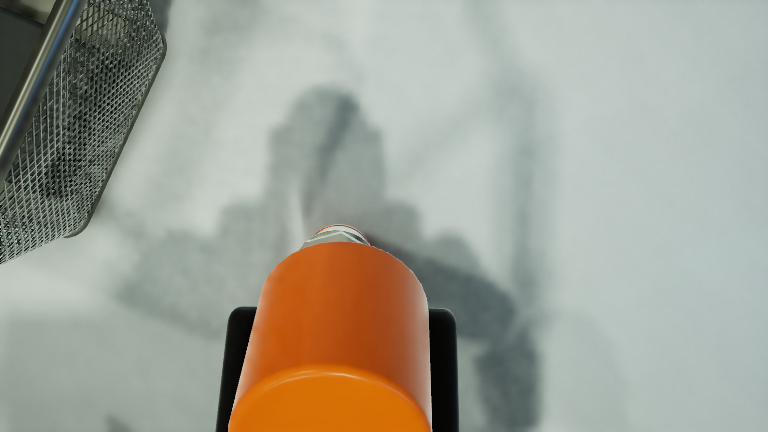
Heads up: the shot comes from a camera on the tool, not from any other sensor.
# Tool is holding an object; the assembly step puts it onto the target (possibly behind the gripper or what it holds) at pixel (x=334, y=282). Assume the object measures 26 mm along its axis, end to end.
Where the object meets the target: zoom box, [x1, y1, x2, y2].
[150, 102, 480, 432]
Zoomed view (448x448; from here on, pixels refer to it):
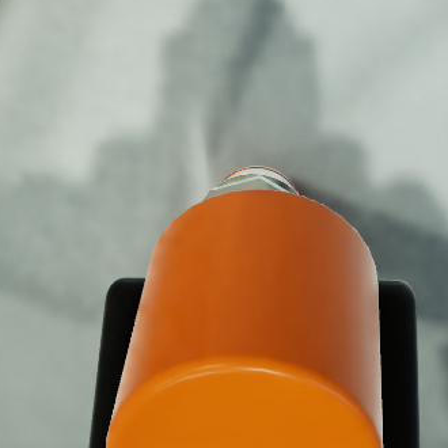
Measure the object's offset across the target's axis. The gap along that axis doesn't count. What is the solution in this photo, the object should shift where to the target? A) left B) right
A
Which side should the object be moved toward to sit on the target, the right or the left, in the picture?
left
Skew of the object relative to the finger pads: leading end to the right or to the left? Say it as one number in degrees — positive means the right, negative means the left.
1
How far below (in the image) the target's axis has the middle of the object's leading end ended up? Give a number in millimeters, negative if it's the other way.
0.6
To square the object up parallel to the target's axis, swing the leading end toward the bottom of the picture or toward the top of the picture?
down
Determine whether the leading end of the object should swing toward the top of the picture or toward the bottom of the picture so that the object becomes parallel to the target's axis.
down
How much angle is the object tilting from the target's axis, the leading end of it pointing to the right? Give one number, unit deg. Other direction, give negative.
3
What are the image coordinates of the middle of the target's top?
[251, 245]
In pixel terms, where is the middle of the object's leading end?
[263, 279]
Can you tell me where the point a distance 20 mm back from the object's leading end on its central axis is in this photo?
[249, 415]
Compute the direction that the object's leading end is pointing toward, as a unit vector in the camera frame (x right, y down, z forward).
[0.03, -0.53, 0.85]
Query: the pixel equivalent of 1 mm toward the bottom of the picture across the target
7.0
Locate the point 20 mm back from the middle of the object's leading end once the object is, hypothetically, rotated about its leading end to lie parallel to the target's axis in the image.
[260, 302]
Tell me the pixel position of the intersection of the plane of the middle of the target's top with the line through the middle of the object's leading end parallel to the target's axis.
[266, 249]
